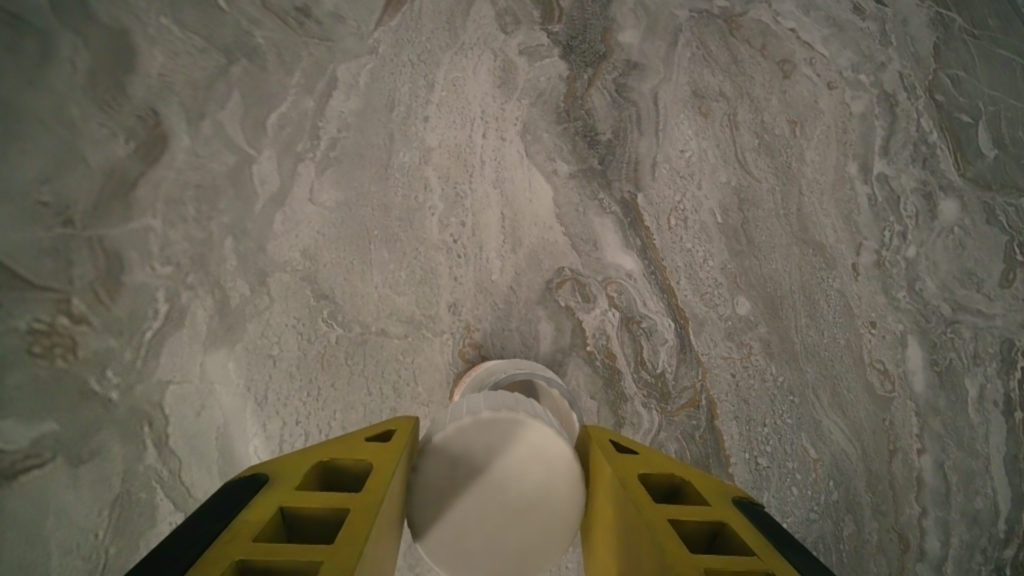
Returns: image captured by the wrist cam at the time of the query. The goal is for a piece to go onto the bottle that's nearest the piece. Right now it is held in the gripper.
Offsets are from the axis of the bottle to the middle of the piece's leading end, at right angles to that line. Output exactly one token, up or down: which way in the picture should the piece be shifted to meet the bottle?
up
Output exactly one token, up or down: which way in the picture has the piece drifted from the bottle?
down
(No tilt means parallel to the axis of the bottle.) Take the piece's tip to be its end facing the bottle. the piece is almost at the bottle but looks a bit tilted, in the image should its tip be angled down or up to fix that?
its tip should be angled down.
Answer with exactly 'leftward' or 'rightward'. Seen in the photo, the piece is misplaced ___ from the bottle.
leftward
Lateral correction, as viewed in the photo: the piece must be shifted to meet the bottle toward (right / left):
Right
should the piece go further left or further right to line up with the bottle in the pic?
further right
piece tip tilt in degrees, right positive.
3
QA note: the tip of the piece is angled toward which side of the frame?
Right
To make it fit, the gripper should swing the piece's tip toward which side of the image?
Left
